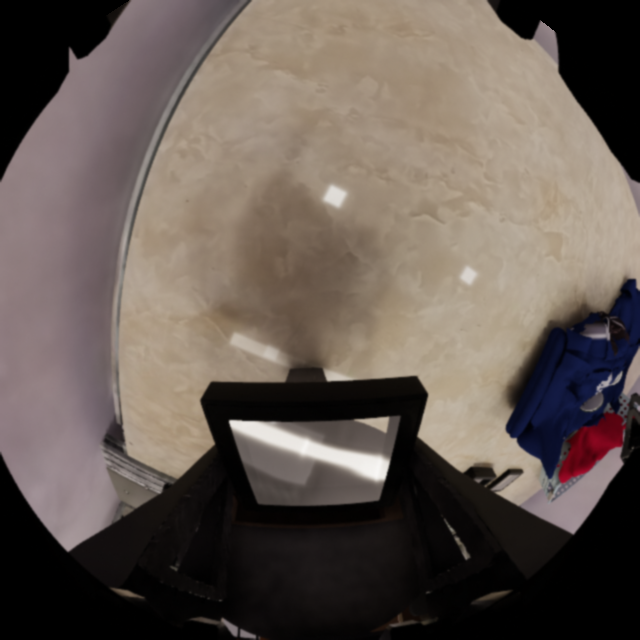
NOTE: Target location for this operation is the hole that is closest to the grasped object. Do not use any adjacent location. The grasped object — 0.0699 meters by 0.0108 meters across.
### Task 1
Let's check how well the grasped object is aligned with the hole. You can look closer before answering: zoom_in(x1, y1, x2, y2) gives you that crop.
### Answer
zoom_in(170, 280, 480, 590)
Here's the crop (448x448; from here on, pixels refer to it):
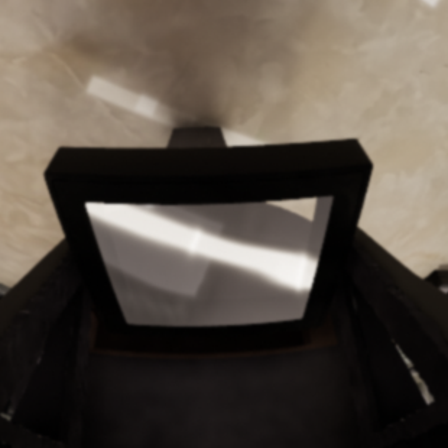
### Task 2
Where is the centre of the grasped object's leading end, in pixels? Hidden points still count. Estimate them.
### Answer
(214, 323)
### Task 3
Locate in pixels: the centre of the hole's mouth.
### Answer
(195, 332)
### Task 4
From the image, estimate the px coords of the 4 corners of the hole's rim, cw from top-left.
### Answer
(90, 307), (303, 304), (312, 344), (82, 346)
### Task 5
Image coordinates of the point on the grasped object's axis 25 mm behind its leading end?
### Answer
(212, 283)
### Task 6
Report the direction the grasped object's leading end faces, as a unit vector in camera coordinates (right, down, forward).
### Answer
[0.02, 0.94, 0.35]
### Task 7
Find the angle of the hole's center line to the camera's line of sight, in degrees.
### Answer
22.2
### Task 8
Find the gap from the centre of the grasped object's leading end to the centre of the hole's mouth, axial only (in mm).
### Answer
3
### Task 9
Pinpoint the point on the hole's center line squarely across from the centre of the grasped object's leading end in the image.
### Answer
(194, 329)
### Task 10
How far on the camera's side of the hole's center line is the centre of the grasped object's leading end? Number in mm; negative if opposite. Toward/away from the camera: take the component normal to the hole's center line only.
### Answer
-1
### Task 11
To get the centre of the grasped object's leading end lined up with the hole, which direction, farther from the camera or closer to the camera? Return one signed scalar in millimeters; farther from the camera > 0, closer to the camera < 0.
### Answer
-1
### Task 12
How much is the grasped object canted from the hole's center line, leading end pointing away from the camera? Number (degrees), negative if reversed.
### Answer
-5.4
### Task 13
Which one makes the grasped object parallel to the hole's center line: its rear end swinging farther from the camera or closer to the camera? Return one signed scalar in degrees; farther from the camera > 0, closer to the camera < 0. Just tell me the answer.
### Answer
-5.4
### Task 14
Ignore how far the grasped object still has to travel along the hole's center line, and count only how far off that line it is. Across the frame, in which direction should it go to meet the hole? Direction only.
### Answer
left
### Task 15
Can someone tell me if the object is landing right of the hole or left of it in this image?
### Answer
It's landing right of it.
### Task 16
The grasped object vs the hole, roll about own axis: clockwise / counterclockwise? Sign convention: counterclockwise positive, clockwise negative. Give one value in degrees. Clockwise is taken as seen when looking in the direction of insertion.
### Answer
-0.3
